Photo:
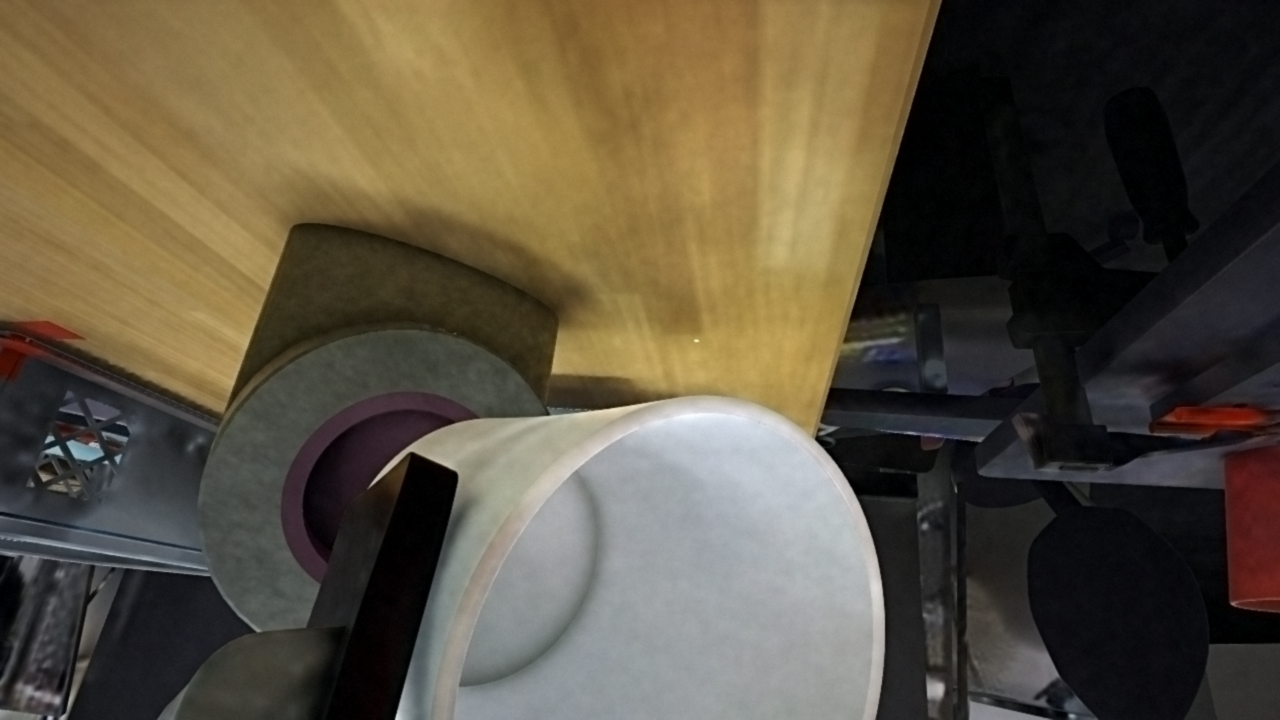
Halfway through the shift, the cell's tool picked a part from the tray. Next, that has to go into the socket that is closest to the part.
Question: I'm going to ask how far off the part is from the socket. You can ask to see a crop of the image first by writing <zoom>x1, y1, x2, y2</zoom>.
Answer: <zoom>90, 20, 780, 710</zoom>
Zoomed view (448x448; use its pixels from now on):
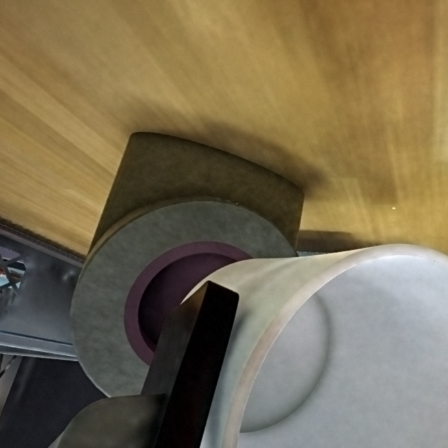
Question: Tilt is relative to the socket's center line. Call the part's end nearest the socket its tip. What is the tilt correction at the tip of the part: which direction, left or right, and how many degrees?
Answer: Right, 4.9°
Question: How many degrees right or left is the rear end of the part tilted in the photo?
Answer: 4.9° right.
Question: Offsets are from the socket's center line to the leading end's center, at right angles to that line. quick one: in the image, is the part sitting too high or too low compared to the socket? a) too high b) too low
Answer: a
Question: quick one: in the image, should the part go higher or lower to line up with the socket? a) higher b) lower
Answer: b
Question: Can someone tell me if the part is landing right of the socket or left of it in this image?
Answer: It's landing right of it.
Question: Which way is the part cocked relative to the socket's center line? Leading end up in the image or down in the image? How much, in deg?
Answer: down, 10.0°
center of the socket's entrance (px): (203, 310)
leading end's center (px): (256, 345)
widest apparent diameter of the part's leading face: 187 px
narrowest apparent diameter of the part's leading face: 160 px
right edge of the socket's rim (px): (260, 300)
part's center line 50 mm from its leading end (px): (321, 380)
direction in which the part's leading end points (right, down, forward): [-0.55, 0.06, 0.84]
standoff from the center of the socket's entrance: 96.9 mm
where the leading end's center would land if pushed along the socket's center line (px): (209, 280)
